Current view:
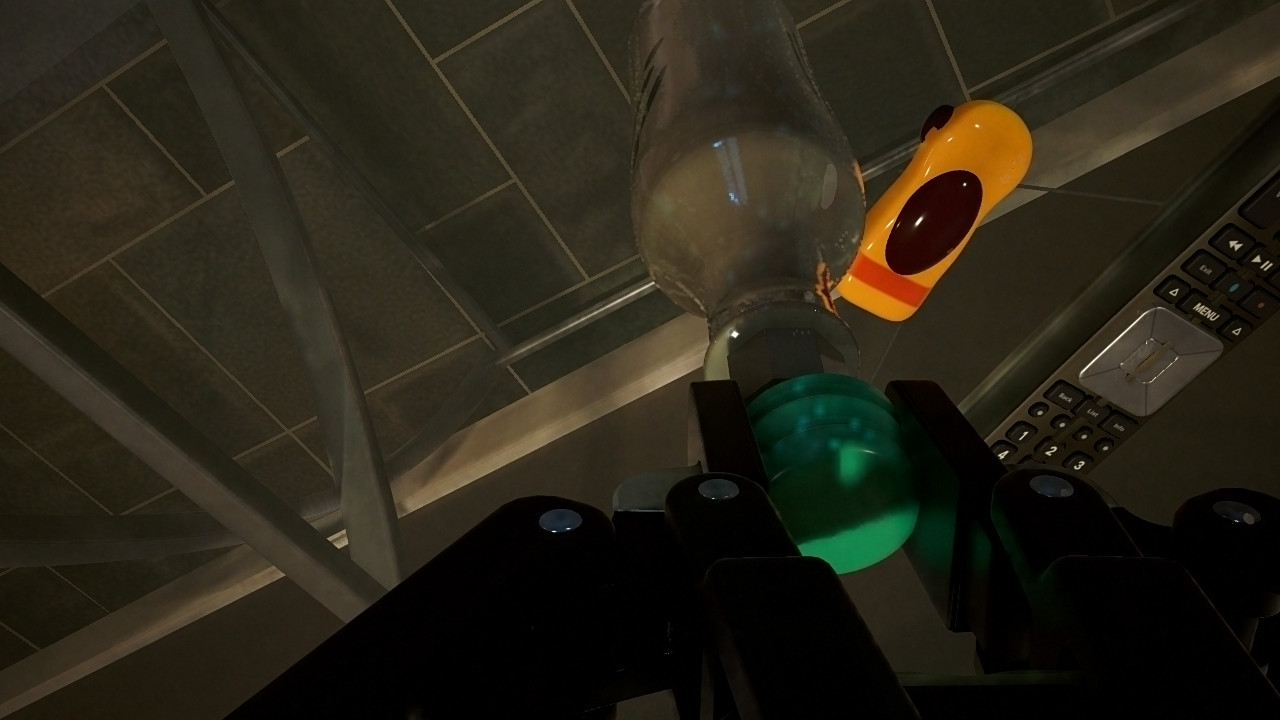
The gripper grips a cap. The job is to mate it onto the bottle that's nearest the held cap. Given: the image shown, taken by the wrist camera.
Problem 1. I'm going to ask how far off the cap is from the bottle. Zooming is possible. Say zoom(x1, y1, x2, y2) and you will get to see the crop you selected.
zoom(660, 310, 910, 560)
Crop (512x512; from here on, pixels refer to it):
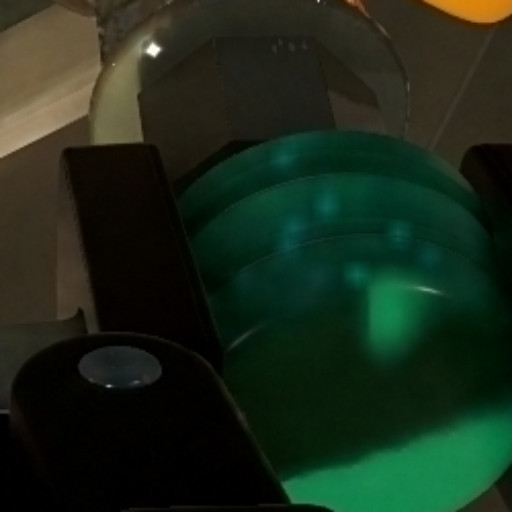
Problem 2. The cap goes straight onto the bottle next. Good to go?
Not yet. Move the cap 3 mm to the left and 2 mm further from the camera. Then push it straight on.
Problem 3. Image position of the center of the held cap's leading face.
(317, 264)
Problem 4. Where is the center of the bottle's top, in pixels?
(273, 239)
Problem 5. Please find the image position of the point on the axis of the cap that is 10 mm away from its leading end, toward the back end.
(338, 356)
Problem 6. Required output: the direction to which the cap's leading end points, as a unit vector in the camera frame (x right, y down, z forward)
[-0.02, -0.58, 0.81]
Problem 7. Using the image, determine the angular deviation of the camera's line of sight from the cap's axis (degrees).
41
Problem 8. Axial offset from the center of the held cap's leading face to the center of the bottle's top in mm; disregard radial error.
6 mm
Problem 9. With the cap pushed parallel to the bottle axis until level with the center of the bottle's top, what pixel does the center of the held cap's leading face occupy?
(306, 215)
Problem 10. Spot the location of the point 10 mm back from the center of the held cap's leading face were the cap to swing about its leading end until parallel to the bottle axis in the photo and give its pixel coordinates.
(338, 358)
